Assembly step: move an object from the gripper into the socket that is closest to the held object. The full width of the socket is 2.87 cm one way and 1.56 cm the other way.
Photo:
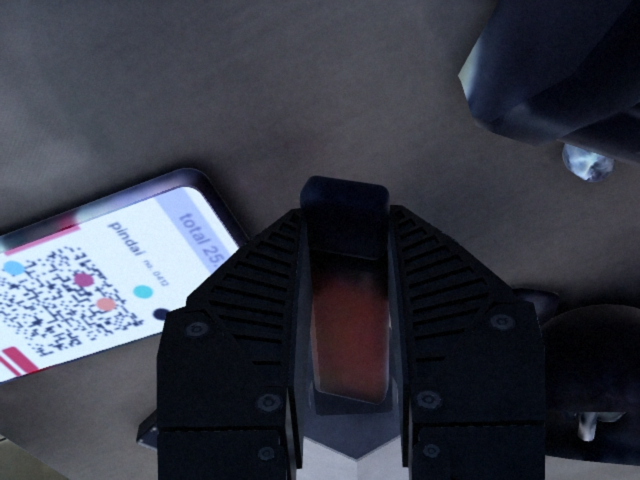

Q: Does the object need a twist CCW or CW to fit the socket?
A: It needs an 18.2° twist CCW.
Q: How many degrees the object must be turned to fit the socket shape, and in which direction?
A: 18.2° counterclockwise
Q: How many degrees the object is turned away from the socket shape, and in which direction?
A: 18.2° clockwise
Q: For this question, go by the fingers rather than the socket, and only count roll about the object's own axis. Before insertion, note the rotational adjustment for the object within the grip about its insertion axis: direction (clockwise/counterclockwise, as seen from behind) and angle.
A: Counterclockwise, 16.6°
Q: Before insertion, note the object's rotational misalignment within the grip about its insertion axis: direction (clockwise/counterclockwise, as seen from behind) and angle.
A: Clockwise, 16.6°
